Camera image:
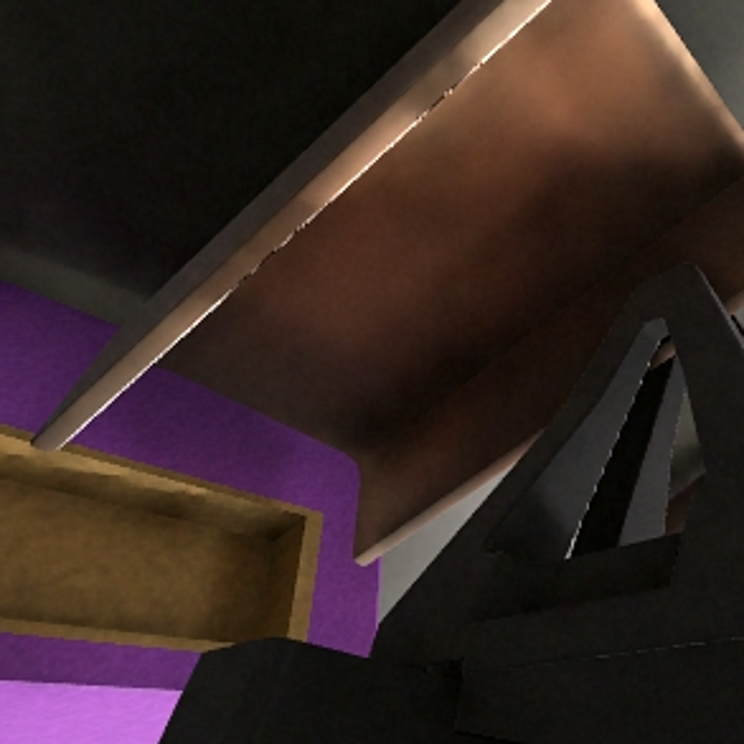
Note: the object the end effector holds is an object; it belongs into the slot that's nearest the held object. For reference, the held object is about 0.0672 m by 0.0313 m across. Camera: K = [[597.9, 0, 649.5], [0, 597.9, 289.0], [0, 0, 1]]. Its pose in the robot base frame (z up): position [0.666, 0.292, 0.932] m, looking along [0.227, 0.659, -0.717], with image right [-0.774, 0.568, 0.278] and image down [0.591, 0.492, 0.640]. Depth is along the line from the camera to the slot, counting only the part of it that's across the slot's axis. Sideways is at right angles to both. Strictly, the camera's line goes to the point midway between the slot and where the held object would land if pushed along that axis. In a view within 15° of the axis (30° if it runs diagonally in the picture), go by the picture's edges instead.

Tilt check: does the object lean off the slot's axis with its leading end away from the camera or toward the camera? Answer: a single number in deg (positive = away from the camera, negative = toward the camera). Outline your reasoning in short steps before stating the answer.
Leading end at [249, 453]
50 mm back along its center line: [405, 328]
If it were straight, that would be at [402, 323]
The difference has a component of 1.5 px toward the camera
At about 2.79 px/mm, that's 1.5 / 2.79 = 0.5 mm
Its tail end leans asin(0.5 / 50) = 1° that way, so its leading end points away from the camera
So: 1

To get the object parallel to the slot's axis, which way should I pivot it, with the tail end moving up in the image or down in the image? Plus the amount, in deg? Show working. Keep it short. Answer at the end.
Leading end at [249, 453]
50 mm back along its center line: [405, 328]
If it were straight, that would be at [402, 323]
The difference has a component of 5.5 px down in the image
At about 5.05 px/mm, that's 5.5 / 5.05 = 1.1 mm
Its tail end leans asin(1.1 / 50) = 1° that way, so its leading end points up in the image
So: up, 1°

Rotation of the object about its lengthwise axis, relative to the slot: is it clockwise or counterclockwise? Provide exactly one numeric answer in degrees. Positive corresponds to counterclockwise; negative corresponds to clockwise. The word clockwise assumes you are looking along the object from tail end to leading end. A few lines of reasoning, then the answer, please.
Across its leading end, its midline runs from [78, 379] to [377, 508]
Matched to the slot, that would run from [68, 394] to [379, 495]
So it's rolled about 6° clockwise
So: -6

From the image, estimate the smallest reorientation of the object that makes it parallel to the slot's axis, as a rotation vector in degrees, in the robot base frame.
[0, -1, 1]

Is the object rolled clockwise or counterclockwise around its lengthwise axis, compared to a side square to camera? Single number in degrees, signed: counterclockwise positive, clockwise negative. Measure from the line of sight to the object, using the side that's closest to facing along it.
24

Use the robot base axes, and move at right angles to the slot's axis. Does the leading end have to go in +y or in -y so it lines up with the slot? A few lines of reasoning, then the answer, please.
Move down in the image ≈ -0.7 mm, along [0.00, 0.87, 0.49]
Move away from the camera ≈ -17.1 mm, along [0.00, 0.49, -0.87]
y: -0.7 × 0.87 + -17.1 × 0.49 = -9.0 mm
So: -y

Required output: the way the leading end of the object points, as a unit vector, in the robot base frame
[1.00, -0.01, -0.02]

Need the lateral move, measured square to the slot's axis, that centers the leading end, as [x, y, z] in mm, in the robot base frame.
[0.0, -9.0, 14.5]

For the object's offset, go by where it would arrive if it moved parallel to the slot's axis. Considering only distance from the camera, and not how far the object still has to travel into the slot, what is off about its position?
It is too far from the camera

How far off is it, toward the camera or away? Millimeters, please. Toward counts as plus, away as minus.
-17.1 mm
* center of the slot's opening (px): [135, 546]
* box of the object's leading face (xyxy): [26, 327, 386, 566]
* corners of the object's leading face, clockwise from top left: [119, 327], [386, 458], [366, 566], [26, 445]
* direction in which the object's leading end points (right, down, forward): [-0.79, 0.57, 0.23]
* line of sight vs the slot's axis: 34°
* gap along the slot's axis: 17.7 mm
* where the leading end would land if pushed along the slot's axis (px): [201, 494]
